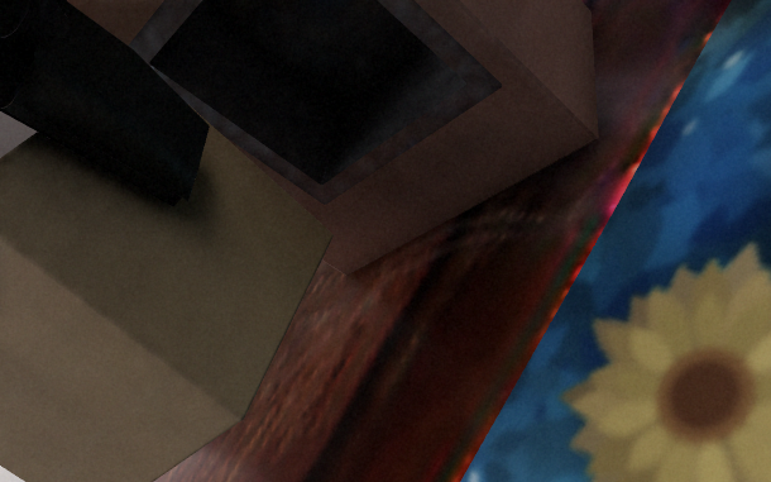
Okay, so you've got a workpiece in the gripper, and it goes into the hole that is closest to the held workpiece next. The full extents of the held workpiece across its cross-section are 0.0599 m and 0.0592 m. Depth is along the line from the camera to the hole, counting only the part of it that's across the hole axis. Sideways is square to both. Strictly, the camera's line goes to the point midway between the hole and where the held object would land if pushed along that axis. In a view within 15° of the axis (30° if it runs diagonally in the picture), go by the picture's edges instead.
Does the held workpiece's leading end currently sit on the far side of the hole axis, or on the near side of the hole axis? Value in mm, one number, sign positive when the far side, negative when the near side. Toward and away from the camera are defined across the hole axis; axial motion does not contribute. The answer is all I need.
28.9

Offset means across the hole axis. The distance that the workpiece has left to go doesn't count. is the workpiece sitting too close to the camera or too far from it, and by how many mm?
too far from the camera, 28.9 mm

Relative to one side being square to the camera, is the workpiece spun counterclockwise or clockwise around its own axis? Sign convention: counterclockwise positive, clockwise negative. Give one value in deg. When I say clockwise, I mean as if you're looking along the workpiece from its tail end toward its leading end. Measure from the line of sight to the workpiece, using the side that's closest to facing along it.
-3

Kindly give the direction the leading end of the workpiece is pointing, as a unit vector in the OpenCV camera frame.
[0.18, -0.56, 0.80]

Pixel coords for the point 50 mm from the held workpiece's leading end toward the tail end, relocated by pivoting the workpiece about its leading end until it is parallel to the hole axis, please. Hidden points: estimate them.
(100, 399)

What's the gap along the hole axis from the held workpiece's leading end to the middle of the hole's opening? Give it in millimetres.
38.0 mm

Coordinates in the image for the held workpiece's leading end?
(176, 220)

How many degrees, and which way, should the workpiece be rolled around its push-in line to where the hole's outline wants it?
2° clockwise.

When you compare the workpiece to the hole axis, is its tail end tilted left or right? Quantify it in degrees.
Left, 10 deg

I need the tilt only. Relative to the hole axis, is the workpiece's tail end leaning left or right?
Left

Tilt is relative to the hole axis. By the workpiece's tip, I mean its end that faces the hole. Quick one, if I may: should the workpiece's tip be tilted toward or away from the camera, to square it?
Toward

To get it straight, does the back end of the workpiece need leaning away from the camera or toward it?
Away from the camera

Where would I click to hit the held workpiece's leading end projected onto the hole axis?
(269, 177)

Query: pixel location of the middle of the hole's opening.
(304, 73)

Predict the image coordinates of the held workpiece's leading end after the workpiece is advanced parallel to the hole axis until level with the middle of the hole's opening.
(218, 119)
